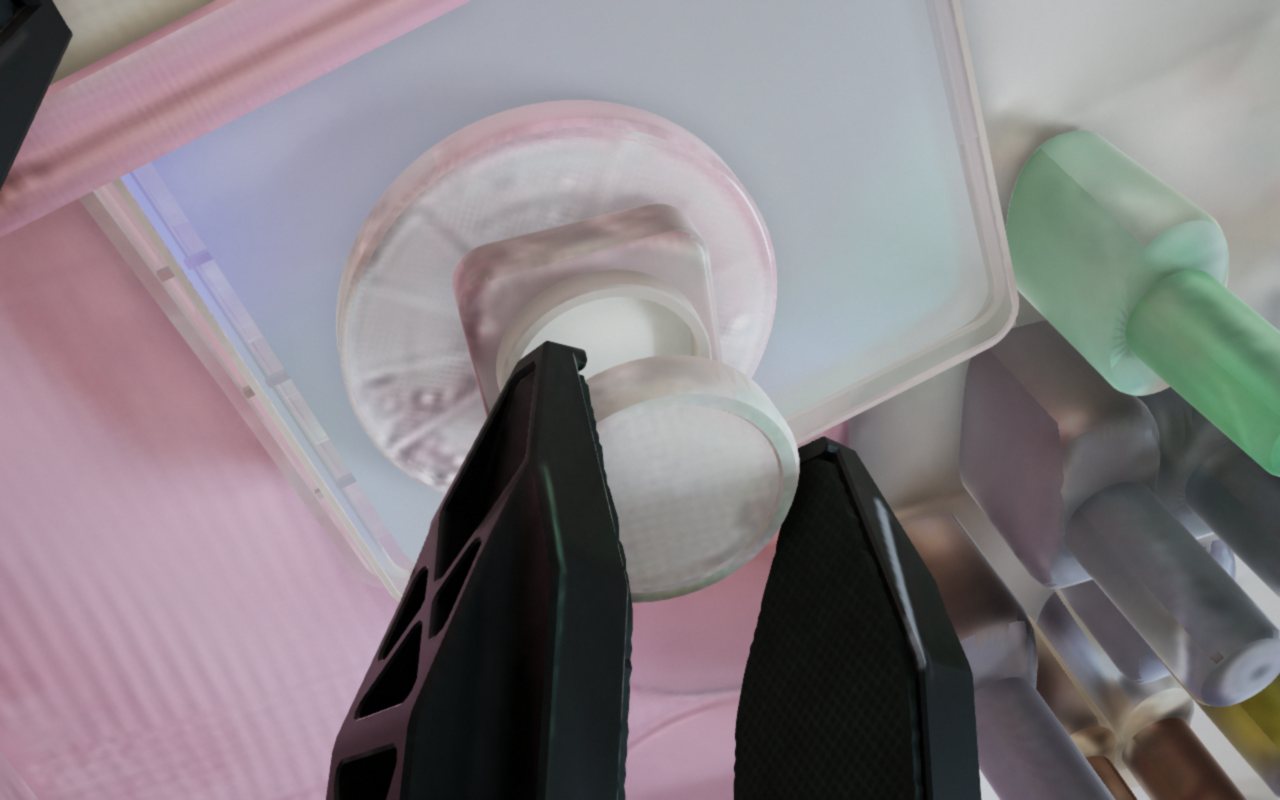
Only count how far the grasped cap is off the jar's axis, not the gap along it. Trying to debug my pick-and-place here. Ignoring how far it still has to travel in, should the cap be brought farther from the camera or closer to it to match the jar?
Closer
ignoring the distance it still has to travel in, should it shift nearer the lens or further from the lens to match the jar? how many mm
nearer the lens, 2 mm
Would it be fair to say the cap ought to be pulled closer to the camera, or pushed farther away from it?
pulled
